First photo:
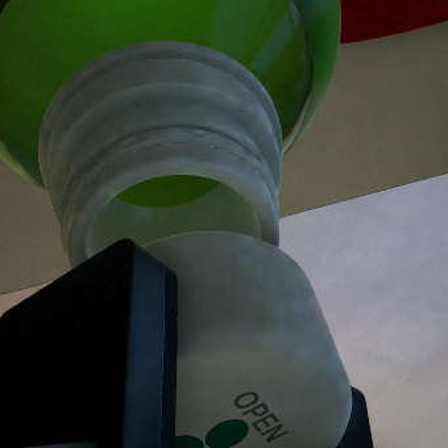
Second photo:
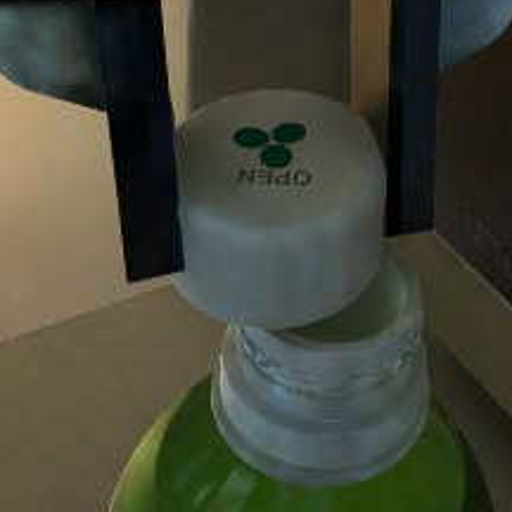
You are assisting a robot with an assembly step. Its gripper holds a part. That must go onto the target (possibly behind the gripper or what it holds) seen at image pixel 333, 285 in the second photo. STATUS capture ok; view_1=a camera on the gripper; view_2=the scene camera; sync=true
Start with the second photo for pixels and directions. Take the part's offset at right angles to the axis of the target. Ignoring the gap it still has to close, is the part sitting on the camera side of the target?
No

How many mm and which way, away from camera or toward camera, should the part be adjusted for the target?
2.8 mm toward the camera.

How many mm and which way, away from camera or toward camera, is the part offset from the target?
2.8 mm away from the camera.

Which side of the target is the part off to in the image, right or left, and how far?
Left, 8.6 mm

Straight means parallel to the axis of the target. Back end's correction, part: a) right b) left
a

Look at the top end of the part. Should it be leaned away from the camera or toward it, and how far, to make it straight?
Away from the camera, 3 degrees

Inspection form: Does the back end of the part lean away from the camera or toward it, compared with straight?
The back end leans 3° toward the camera.

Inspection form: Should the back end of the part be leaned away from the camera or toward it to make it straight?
The back end should be leaned 3° away from the camera.
